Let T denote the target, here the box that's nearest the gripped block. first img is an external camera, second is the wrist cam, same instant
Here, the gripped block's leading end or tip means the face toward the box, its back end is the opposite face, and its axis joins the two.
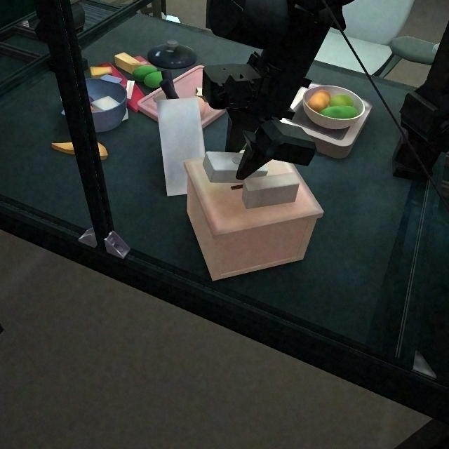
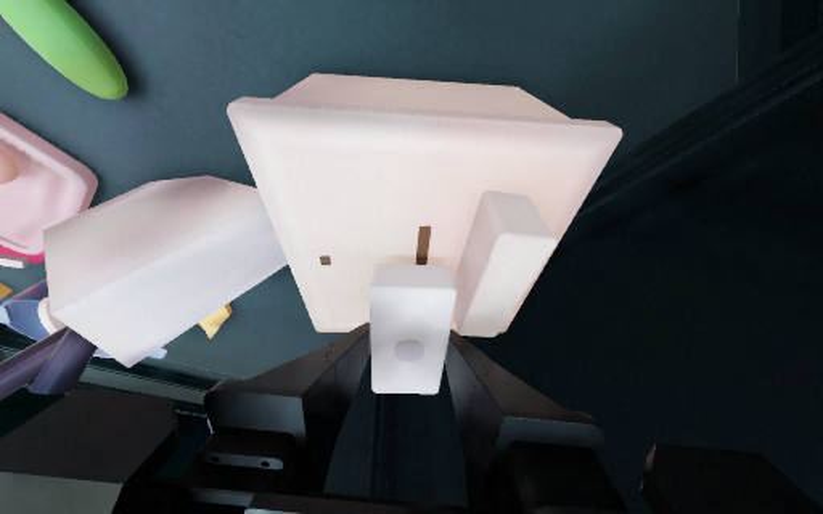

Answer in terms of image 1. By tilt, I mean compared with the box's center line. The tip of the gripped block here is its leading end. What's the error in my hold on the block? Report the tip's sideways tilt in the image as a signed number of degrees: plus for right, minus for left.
-12°
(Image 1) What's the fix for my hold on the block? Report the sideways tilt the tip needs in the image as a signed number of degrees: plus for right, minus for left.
12°
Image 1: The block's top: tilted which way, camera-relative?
Away from the camera.
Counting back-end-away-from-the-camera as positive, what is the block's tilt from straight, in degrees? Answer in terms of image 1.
7 degrees
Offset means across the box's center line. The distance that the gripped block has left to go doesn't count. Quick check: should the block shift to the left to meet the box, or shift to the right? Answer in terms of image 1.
It should shift to the right.
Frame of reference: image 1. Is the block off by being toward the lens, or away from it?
Toward the lens, 6.5 mm.
